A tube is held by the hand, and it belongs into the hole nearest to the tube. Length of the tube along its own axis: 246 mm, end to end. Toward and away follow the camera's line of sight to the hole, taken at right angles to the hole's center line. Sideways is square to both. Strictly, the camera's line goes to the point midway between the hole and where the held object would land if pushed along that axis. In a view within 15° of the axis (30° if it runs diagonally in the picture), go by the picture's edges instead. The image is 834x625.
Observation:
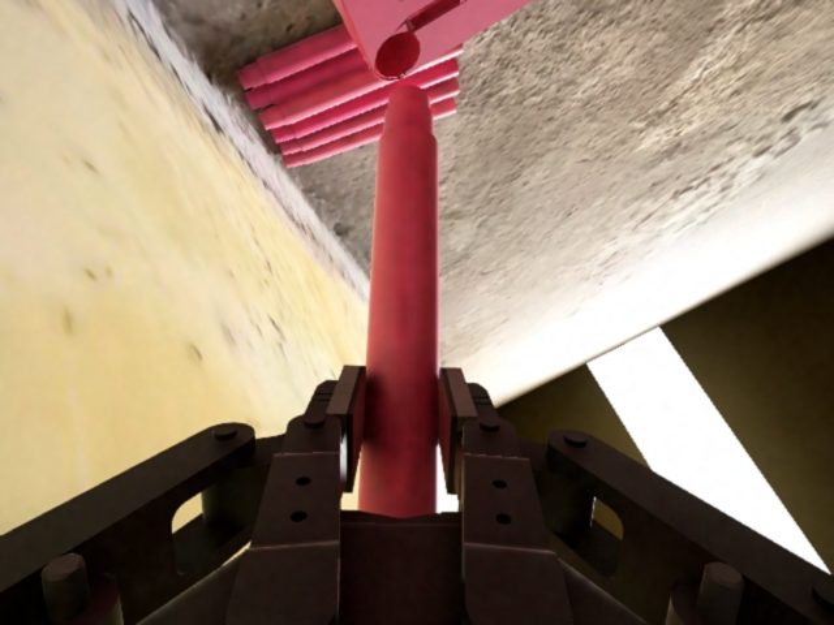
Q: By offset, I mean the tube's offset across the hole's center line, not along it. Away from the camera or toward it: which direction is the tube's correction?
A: Toward the camera.
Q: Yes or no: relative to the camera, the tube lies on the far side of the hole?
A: Yes
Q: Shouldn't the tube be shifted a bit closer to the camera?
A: Yes
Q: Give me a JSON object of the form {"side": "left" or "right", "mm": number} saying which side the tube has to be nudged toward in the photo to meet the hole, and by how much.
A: {"side": "right", "mm": 6.1}
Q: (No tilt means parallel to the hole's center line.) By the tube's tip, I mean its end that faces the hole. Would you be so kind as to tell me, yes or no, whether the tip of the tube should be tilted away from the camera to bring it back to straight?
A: No
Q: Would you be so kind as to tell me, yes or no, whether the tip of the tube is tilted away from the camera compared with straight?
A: Yes
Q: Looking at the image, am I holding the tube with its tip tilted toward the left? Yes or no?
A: No
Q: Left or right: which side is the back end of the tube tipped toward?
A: Left
